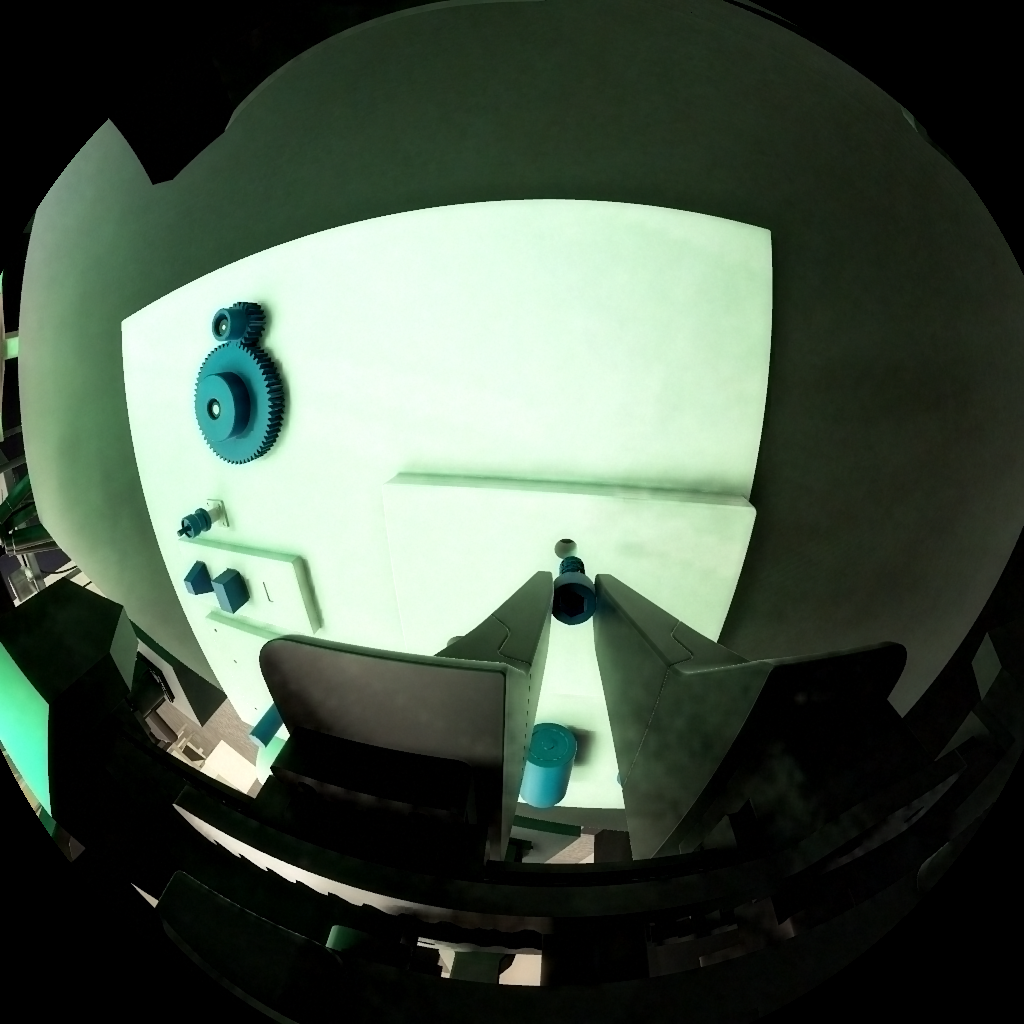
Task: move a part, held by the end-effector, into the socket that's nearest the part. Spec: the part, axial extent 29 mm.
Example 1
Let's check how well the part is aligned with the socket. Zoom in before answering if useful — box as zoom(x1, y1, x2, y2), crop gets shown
zoom(510, 480, 670, 640)
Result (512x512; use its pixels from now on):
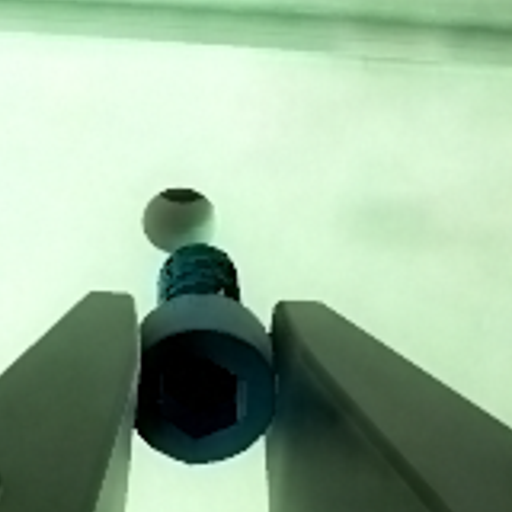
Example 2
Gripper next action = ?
Tilt the part's back end 9° away from the camera, pivoting on its leading end. Shift the part 2 mm left and 5 mm away from the camera. Then guide it straight in.
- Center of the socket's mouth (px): (180, 222)
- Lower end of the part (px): (198, 278)
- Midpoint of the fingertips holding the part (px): (183, 351)
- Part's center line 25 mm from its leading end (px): (198, 385)
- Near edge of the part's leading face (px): (199, 240)
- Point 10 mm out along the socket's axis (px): (178, 262)
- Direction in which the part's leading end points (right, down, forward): [0.14, -0.23, 0.96]
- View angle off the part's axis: 21°
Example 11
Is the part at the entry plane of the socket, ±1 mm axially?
No
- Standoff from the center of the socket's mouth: 21 mm
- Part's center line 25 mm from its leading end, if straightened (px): (193, 422)
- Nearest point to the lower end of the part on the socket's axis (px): (175, 315)
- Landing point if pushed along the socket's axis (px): (200, 188)
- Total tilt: 9°
